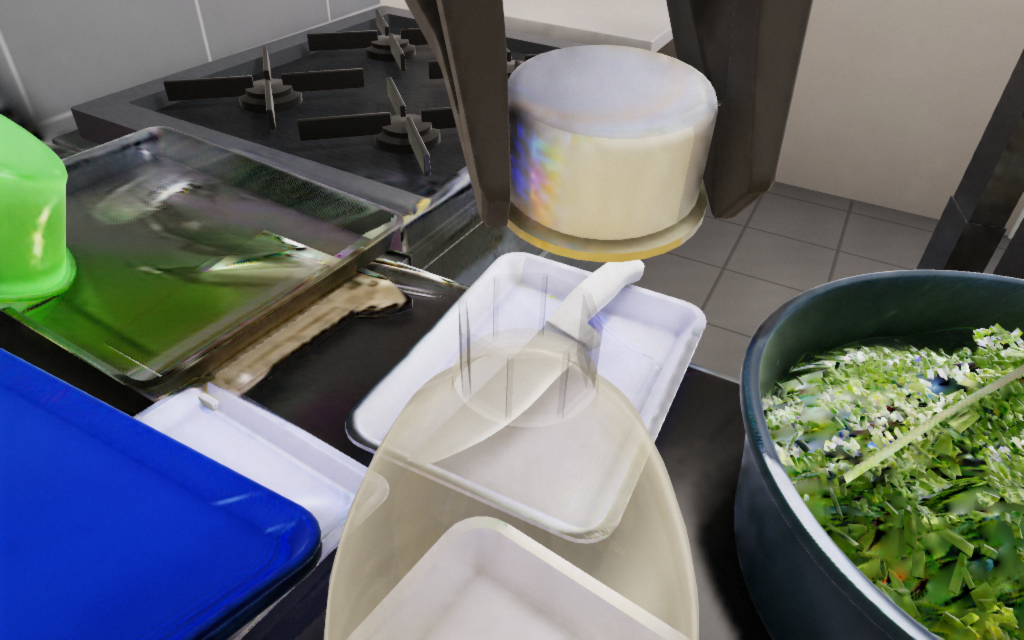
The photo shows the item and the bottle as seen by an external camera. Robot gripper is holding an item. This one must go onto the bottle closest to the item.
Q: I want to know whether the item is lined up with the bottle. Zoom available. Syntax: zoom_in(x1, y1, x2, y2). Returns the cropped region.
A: zoom_in(420, 30, 900, 510)
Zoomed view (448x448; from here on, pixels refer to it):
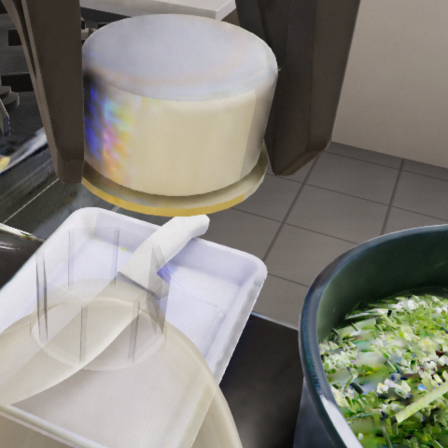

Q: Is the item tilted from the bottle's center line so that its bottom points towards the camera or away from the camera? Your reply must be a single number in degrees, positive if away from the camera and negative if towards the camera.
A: 6

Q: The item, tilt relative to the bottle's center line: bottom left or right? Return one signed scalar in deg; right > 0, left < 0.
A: 1

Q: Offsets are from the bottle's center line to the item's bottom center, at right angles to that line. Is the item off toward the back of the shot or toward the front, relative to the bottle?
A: Toward the back

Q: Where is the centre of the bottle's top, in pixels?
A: (102,263)

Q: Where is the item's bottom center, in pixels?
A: (166,154)

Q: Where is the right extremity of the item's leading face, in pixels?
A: (265,161)

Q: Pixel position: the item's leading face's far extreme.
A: (167,105)

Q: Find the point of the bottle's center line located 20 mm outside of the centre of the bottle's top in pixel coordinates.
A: (107,167)

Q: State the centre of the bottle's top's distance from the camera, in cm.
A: 11.8 cm

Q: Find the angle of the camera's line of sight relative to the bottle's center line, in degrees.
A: 53 degrees

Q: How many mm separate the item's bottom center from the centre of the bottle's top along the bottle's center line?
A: 21.3 mm

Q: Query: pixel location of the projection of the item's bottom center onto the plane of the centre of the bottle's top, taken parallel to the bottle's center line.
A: (154,256)
